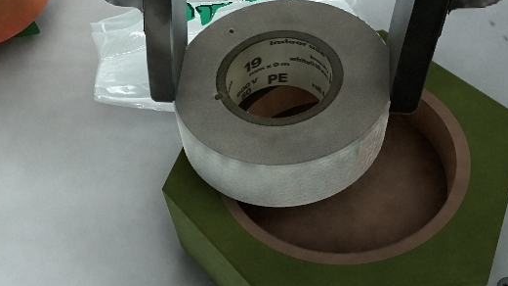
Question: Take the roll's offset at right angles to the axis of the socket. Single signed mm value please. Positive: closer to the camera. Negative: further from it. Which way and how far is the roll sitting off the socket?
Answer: -11
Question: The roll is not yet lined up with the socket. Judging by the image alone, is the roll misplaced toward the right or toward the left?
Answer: Toward the left
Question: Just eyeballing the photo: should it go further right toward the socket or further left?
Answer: It should go further right.
